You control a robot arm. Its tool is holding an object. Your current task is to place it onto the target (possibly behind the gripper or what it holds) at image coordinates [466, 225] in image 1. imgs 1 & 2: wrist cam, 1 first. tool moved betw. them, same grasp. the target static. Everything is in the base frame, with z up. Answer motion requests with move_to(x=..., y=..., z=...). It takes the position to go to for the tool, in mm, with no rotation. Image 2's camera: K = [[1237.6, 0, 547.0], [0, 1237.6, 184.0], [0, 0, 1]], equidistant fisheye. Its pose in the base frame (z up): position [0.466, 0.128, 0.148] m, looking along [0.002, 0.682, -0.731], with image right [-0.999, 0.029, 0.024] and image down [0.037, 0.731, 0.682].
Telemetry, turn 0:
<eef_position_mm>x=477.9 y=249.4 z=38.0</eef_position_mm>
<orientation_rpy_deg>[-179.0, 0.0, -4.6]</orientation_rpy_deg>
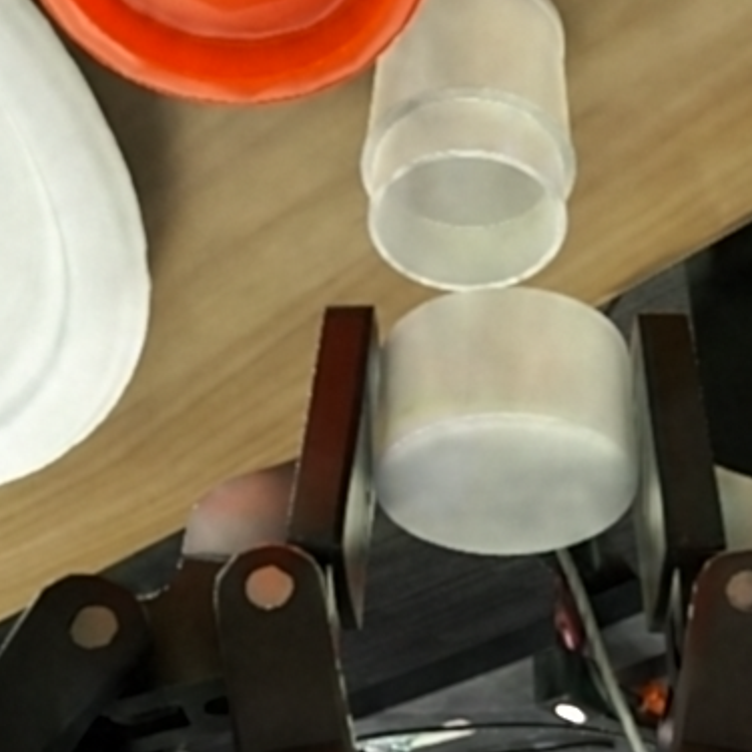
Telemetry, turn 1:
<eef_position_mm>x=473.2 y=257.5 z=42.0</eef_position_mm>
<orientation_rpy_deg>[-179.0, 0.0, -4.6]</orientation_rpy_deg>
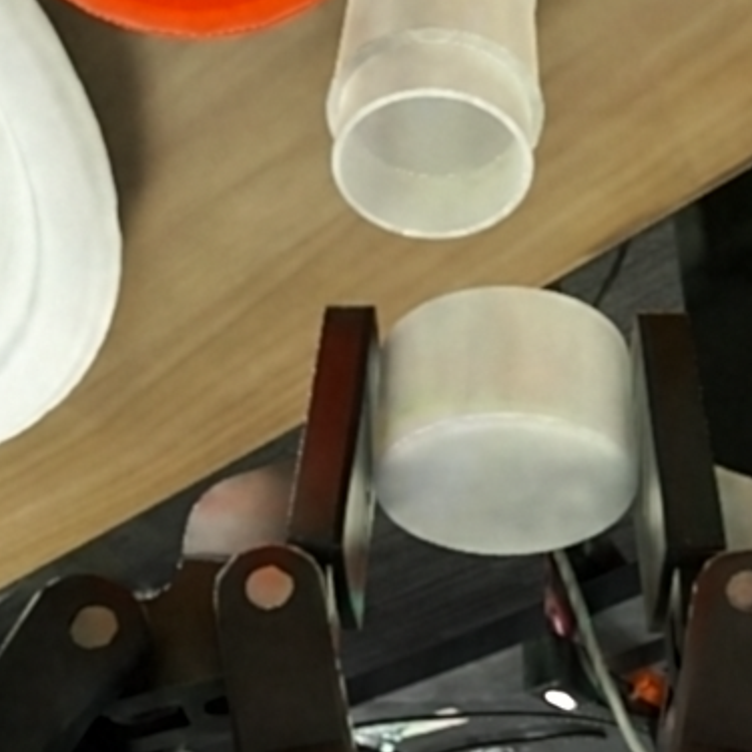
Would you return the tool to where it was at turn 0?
move_to(x=477.9, y=249.4, z=38.0)
